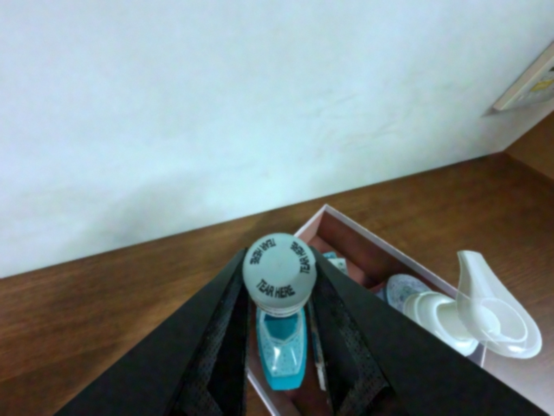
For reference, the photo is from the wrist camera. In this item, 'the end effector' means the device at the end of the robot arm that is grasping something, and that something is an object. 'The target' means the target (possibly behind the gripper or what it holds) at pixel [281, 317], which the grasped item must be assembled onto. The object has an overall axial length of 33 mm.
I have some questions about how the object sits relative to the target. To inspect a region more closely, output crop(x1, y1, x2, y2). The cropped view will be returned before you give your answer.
crop(210, 210, 390, 390)
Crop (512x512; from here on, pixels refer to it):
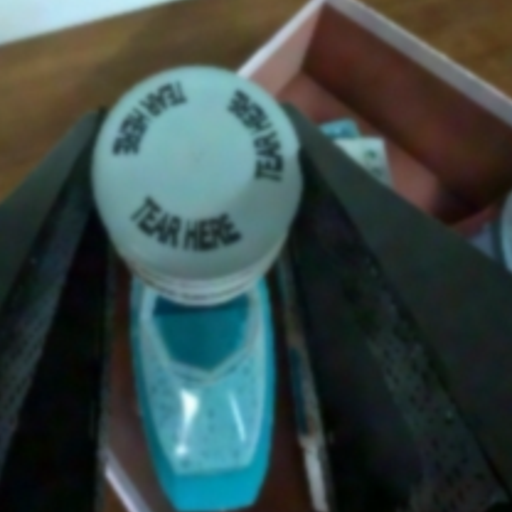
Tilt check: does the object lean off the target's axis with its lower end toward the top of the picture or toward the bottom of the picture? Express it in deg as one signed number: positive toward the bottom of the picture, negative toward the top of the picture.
1.5
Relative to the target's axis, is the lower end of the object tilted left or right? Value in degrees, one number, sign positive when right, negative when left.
0.4
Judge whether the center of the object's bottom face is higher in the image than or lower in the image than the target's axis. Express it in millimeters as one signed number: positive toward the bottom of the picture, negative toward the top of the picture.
-15
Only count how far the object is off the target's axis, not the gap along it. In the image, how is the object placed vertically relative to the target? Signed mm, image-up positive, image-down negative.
+15 mm
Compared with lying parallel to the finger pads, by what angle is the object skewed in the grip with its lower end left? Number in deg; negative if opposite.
0.5
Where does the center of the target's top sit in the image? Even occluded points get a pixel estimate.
[201, 306]
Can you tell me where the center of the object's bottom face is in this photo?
[198, 211]
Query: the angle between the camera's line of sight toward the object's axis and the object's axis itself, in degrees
13.1°
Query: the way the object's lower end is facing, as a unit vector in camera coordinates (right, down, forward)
[0.02, 0.61, 0.80]
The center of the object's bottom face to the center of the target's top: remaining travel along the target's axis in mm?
Can't tell exactly when looking along the axis: probably 17 to 31 mm. A look from the side would help.
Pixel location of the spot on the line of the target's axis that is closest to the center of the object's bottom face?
[201, 298]
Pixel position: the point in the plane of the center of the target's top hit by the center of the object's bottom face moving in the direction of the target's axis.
[198, 232]
